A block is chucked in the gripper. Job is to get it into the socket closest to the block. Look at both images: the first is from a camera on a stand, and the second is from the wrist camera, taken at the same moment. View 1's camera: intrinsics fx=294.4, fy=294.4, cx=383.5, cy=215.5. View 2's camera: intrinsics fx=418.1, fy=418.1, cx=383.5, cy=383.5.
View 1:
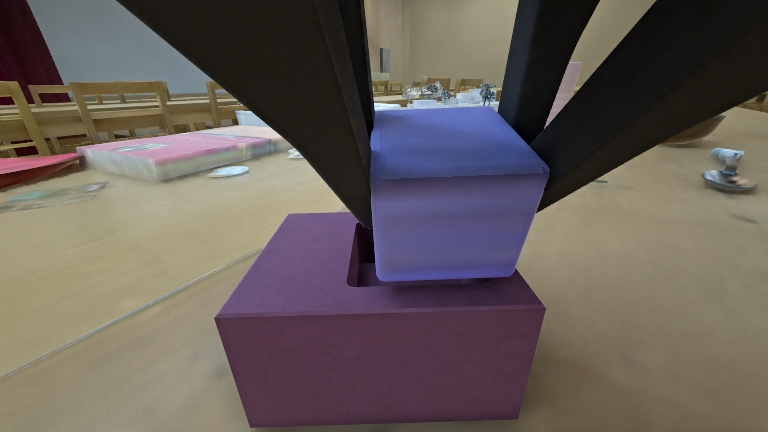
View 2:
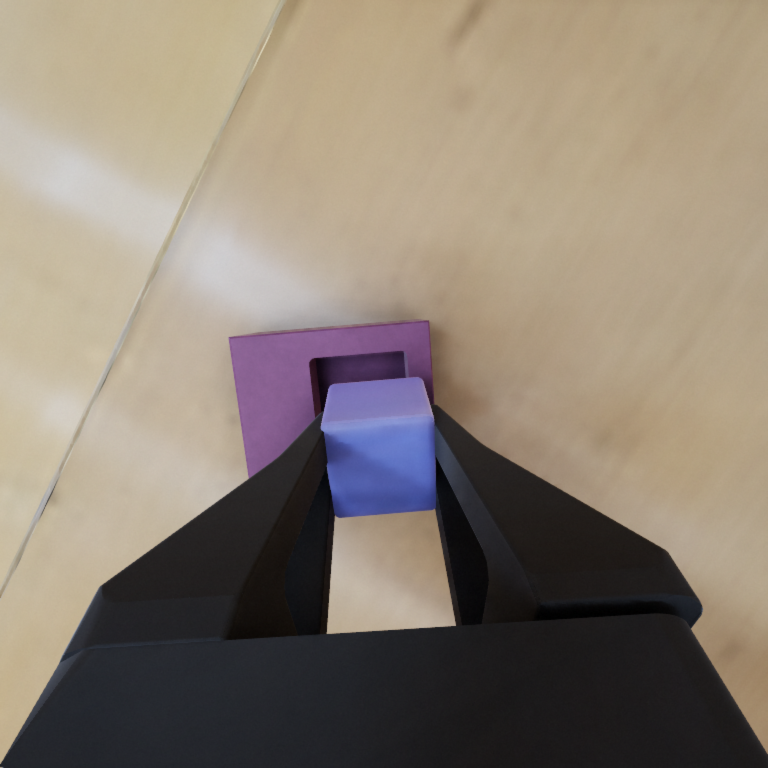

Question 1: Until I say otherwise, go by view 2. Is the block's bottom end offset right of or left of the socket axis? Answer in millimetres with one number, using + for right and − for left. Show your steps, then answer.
Leading end at [379, 422], socket at [362, 405]
Gap along the axis ≈ 6.1 mm
Pushed straight in, it lands at [379, 417]
Its miss has a component of 16.6 px right
Scale that way ≈ 3.03 px/mm
Offset = 16.6 / 3.03 = 5.5 mm
=> 5.5

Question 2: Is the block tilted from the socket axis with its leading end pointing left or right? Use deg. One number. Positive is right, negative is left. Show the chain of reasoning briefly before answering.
Leading end at [379, 422]
20 mm back along its center line: [381, 458]
If it were straight, that would be at [380, 441]
The difference has a component of 0.6 px right
At about 3.68 px/mm, that's 0.6 / 3.68 = 0.2 mm
Its tail end leans asin(0.2 / 20) = 1° that way, so its leading end points left
=> -1

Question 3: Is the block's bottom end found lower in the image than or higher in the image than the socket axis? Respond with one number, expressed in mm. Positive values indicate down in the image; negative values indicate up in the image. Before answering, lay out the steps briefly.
Leading end at [379, 422], socket at [362, 405]
Gap along the axis ≈ 6.1 mm
Pushed straight in, it lands at [379, 417]
Its miss has a component of 12.4 px down in the image
Scale that way ≈ 2.95 px/mm
Offset = 12.4 / 2.95 = 4.2 mm
=> 4.2

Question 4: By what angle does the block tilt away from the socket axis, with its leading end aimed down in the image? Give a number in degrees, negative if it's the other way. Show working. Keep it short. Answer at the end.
Leading end at [379, 422]
20 mm back along its center line: [381, 458]
If it were straight, that would be at [380, 441]
The difference has a component of 17.9 px down in the image
At about 3.54 px/mm, that's 17.9 / 3.54 = 5.1 mm
Its tail end leans asin(5.1 / 20) = 15° that way, so its leading end points up in the image
=> -15

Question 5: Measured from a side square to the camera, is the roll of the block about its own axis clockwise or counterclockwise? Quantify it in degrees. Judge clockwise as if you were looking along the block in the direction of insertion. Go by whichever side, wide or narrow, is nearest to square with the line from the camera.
2° counterclockwise

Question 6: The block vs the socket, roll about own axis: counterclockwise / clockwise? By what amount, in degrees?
0°
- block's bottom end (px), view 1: [434, 233]
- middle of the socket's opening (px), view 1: [411, 246]
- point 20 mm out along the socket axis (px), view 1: [412, 174]
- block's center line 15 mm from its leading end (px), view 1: [439, 181]
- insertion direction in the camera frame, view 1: [0.02, 0.91, 0.40]
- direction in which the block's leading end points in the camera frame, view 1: [0.03, 0.78, 0.62]
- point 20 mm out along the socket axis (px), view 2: [360, 420]
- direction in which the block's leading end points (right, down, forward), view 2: [-0.03, -0.41, 0.91]
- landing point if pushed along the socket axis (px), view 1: [433, 255]

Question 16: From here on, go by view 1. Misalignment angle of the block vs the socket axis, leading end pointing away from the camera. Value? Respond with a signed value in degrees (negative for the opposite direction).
15

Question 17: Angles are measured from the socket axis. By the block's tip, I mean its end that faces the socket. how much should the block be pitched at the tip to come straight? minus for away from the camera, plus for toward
+15°

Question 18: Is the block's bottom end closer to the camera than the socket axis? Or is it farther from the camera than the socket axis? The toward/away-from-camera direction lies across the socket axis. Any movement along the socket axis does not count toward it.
closer

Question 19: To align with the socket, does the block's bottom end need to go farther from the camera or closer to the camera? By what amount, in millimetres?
3.8 mm farther
